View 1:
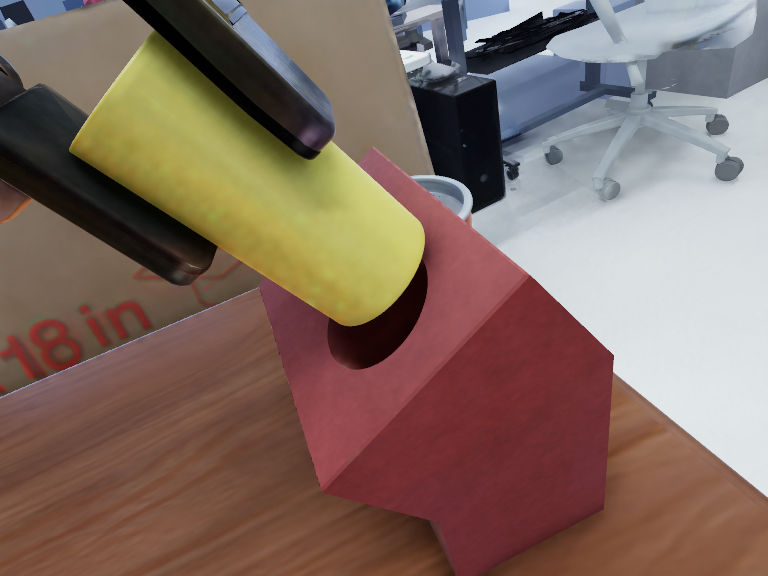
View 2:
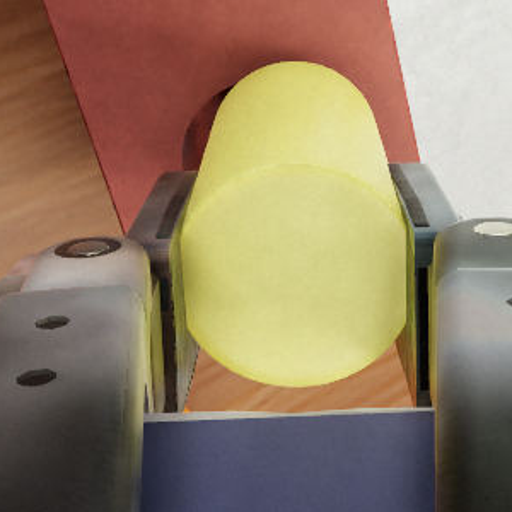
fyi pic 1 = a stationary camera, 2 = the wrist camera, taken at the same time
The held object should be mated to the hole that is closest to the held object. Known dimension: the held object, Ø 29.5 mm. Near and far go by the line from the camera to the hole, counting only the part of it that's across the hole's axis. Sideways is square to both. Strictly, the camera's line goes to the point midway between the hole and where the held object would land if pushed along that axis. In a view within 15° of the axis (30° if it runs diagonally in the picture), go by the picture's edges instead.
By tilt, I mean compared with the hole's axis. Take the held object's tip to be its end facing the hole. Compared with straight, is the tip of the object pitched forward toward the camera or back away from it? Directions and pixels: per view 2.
The tip is pitched back away from the camera.
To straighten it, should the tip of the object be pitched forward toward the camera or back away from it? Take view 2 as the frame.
The tip should be pitched forward toward the camera.
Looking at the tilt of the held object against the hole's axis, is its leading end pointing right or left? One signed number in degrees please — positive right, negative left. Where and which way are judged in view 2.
0
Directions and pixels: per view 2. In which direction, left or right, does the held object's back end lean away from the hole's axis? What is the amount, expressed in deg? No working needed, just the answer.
0 degrees
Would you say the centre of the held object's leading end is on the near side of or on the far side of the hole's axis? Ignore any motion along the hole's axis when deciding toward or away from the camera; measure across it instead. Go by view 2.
Near side
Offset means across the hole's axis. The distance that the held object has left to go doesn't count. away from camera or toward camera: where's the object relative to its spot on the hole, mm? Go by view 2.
toward camera, 5.3 mm
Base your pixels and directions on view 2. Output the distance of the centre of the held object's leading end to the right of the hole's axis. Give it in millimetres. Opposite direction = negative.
5.0
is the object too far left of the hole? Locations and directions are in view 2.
no
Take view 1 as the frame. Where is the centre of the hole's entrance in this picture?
[373, 305]
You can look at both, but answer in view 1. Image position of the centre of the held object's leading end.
[375, 269]
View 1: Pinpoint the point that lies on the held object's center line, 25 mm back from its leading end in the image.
[289, 203]
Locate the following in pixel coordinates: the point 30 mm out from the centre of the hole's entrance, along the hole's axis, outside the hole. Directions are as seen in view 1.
[268, 238]
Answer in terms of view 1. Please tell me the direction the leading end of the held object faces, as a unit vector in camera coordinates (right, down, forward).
[0.67, 0.50, 0.54]
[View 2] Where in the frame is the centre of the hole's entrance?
[265, 160]
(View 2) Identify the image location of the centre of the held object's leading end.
[294, 142]
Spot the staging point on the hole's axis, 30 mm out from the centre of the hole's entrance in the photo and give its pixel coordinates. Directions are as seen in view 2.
[258, 232]
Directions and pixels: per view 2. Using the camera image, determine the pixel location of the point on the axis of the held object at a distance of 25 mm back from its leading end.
[294, 188]
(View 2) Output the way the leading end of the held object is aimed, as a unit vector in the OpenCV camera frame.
[0.06, -0.34, 0.94]
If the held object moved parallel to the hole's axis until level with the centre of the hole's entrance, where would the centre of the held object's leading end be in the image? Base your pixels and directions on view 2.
[294, 135]
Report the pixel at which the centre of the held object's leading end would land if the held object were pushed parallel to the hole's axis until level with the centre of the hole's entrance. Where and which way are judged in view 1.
[386, 277]
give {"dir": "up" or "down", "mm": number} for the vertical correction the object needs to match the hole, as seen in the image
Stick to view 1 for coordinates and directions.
{"dir": "down", "mm": 7.0}
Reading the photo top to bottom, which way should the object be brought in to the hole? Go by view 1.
Toward the bottom
